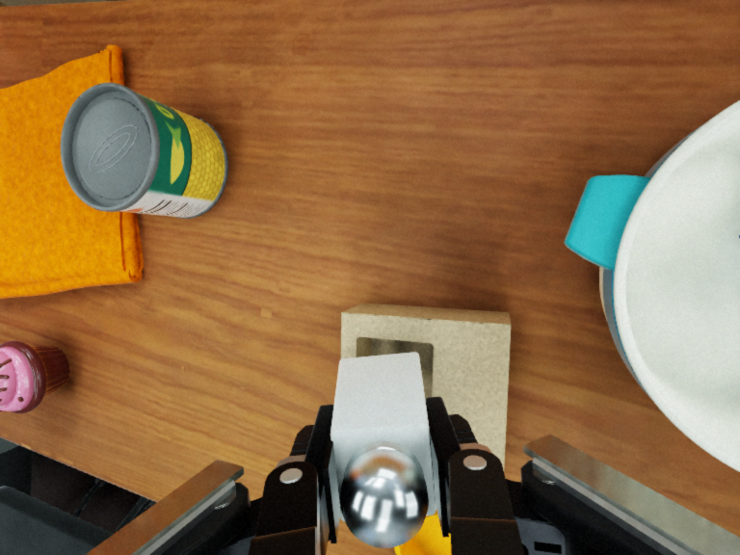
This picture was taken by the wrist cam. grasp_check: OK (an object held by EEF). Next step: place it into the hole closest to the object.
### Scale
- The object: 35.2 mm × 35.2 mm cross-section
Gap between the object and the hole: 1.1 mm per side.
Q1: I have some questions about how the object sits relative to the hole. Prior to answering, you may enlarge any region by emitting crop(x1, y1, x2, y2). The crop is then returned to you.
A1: crop(120, 185, 490, 555)
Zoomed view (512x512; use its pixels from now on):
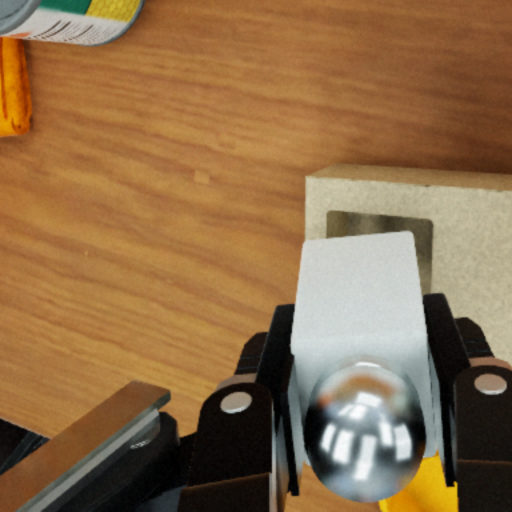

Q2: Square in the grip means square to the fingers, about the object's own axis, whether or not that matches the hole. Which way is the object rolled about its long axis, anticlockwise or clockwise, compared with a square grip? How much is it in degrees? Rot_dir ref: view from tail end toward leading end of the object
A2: 1° anticlockwise

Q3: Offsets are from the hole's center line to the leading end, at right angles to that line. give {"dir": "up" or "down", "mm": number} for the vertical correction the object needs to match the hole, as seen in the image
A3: {"dir": "up", "mm": 2.6}

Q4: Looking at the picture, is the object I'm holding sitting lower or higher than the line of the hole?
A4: lower

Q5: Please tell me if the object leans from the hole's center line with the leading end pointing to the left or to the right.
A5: Left

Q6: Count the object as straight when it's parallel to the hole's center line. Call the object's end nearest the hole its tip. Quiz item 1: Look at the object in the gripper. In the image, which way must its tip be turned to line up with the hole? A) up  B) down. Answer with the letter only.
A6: B

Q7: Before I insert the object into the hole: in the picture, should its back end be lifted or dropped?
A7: Lifted

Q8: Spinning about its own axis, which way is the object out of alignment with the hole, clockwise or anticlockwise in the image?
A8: It's out anticlockwise.

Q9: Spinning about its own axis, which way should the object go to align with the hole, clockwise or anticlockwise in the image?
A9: It should go clockwise.

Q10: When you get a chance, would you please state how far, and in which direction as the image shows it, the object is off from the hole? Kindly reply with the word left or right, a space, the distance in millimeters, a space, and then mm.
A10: left 1.5 mm

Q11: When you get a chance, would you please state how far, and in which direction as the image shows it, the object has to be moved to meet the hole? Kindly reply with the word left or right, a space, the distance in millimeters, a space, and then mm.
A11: right 1.5 mm

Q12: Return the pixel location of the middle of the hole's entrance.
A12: x=377, y=268

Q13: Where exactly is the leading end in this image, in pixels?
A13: x=362, y=287

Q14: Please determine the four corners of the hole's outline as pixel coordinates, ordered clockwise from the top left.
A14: x=326, y=209, x=433, y=219, x=429, y=329, x=324, y=313

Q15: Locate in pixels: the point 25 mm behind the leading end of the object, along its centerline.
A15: x=363, y=323

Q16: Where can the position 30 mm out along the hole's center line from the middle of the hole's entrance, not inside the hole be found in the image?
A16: x=351, y=300

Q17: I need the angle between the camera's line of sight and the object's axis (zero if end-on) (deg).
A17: 22

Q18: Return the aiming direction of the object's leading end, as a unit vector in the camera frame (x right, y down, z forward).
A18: [0.03, -0.11, 0.99]

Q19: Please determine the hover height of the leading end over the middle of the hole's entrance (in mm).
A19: 12.4

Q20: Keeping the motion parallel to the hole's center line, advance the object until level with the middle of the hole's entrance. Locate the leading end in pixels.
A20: x=372, y=275
